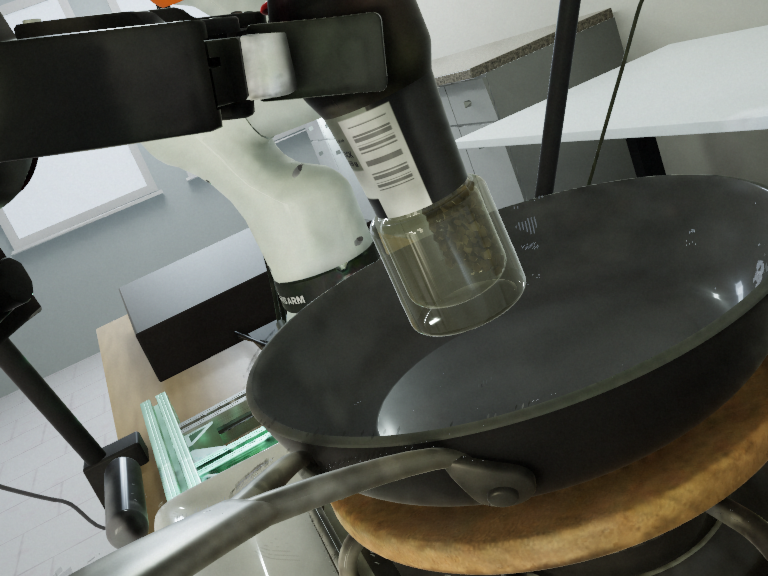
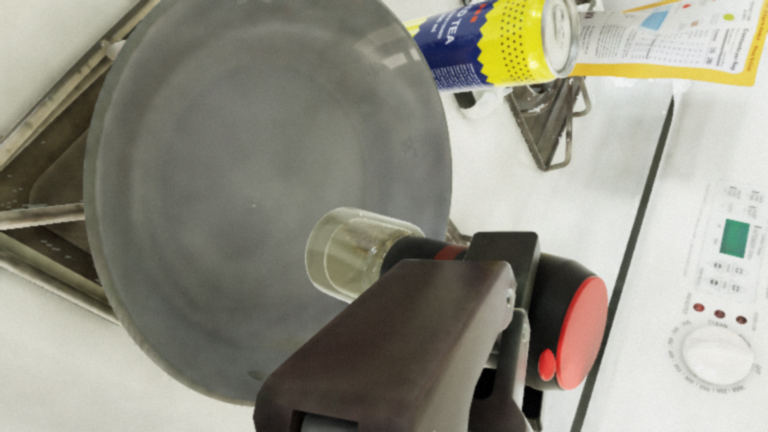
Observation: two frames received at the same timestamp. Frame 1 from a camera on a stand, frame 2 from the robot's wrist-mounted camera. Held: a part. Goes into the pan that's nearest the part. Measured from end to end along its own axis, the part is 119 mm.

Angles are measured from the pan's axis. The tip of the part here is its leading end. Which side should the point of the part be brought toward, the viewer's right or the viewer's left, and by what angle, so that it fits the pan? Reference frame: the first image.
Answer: The viewer's left, 3°
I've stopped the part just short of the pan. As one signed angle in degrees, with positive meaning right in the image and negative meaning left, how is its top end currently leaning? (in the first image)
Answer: -3°
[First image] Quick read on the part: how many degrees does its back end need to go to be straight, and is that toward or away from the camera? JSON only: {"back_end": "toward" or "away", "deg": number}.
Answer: {"back_end": "away", "deg": 4}
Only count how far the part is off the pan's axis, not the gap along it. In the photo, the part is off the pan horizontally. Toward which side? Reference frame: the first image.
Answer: The left side
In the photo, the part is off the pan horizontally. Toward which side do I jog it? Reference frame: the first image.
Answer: The right side
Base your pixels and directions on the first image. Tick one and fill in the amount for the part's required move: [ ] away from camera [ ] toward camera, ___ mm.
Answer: Away from camera, 25 mm
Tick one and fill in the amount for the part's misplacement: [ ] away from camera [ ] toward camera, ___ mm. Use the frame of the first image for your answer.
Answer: Toward camera, 25 mm
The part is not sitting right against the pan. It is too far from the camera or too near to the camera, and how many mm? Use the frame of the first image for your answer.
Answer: Too near to the camera, by 25 mm.
